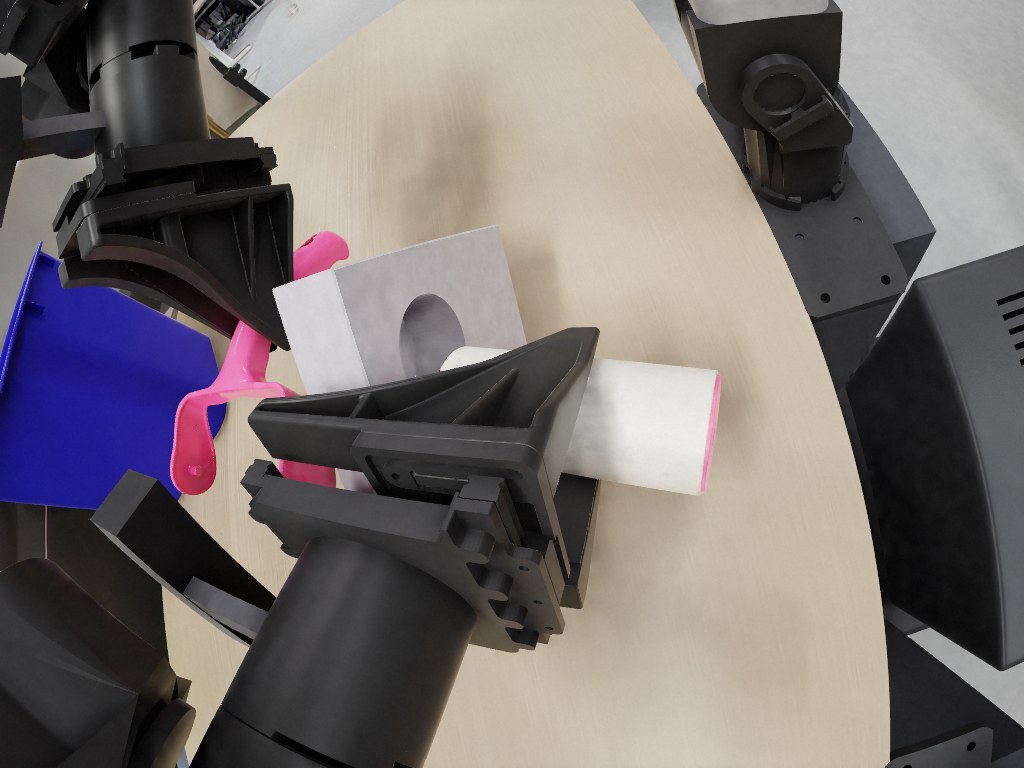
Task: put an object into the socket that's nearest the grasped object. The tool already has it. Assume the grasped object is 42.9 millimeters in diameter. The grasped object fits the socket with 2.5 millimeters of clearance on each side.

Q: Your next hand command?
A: Swing the object's rear end 10° up in the image, pivoting on its leading end. Move the object 20.9 mm up in the image. Then guide it straight in.
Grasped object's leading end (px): x=459, y=398
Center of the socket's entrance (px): x=436, y=350
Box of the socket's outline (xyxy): [399, 293, 466, 407]
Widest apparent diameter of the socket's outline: 114 px
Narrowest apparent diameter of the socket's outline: 66 px
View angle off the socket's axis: 55°
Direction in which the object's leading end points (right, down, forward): [-0.89, -0.11, 0.44]
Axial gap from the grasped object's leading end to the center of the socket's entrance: 8.6 mm
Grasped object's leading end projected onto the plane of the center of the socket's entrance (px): x=442, y=399
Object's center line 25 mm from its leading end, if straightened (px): x=514, y=394
